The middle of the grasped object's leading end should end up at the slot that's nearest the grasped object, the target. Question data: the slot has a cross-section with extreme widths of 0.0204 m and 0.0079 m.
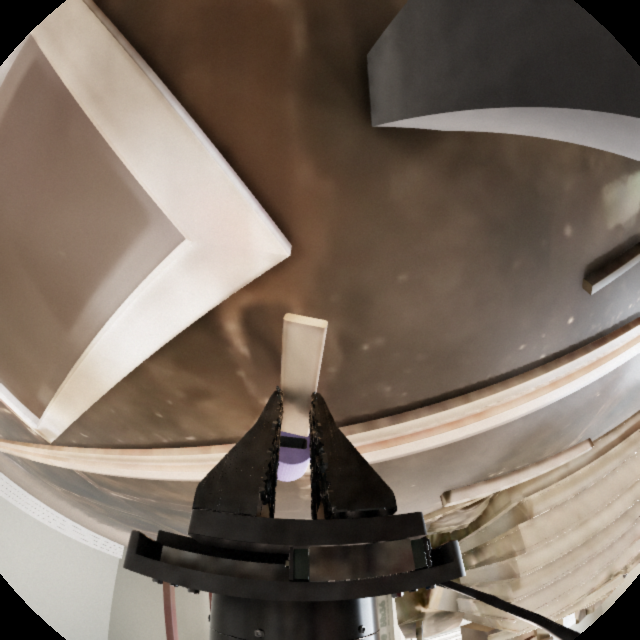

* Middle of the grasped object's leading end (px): (294, 430)
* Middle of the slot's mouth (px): (290, 442)
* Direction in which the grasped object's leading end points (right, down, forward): [-0.12, 0.82, 0.56]
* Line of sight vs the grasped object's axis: 33°
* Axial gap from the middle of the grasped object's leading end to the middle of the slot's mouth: 20.5 mm
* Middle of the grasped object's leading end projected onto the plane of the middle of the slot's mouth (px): (290, 445)
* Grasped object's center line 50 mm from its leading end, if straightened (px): (309, 375)
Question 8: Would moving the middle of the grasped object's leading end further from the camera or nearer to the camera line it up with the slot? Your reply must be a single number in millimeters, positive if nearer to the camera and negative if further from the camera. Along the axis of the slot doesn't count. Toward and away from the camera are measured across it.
-2.8
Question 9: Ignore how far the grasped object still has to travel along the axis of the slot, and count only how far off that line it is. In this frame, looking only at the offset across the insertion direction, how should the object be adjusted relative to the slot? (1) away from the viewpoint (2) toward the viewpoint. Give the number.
1
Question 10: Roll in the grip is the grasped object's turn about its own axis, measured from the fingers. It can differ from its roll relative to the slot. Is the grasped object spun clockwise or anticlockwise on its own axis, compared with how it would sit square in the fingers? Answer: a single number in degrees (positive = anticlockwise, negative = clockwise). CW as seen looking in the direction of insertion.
-12
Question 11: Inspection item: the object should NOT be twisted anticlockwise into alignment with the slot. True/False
False
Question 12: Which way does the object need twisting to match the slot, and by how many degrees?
Counterclockwise, 11°
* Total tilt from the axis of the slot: 5°
